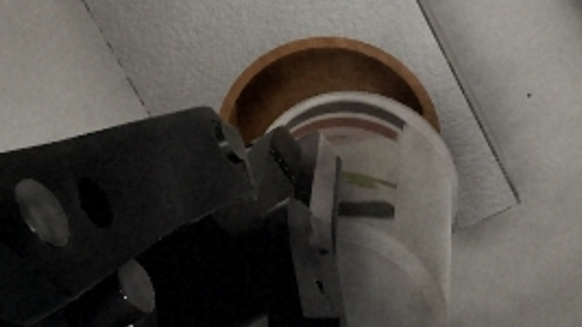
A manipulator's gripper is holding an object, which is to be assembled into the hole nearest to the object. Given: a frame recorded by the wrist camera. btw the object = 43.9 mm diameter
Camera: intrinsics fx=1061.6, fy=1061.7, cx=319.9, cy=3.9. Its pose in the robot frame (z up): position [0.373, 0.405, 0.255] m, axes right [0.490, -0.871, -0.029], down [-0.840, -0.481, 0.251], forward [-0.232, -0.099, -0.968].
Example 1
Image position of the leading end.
(353, 185)

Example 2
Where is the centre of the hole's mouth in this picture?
(327, 145)

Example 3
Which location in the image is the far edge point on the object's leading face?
(351, 277)

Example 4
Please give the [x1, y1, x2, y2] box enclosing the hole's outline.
[225, 47, 429, 237]

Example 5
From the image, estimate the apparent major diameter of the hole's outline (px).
204 px

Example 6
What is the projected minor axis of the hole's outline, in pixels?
190 px

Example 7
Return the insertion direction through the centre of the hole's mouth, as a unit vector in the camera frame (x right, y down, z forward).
[0.03, -0.25, 0.97]

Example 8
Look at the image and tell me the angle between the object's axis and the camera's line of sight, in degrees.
27 degrees

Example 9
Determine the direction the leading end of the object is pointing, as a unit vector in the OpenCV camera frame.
[0.11, -0.29, 0.95]

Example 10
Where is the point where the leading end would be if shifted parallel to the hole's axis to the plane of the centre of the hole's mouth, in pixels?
(353, 168)

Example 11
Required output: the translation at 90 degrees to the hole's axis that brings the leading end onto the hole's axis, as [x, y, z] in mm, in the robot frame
[1.9, 7.6, 0.0]

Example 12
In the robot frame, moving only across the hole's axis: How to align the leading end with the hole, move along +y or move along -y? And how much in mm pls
+y, 8 mm

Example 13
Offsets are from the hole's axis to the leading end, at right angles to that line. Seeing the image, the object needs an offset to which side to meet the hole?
The left

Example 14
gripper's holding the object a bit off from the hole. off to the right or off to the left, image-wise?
to the right

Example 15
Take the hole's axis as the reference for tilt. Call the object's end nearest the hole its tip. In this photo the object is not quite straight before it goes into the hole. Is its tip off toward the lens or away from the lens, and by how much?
Toward the lens, 3°

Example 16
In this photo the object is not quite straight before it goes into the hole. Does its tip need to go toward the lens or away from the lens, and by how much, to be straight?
Away from the lens, 3°

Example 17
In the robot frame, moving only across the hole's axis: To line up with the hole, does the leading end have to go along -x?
No

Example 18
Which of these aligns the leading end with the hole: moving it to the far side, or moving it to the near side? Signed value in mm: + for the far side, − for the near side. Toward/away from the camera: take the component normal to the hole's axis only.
-5

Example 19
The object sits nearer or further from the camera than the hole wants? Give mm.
Further, 5 mm.

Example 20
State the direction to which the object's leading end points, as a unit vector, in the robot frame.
[0.08, -0.05, -1.00]
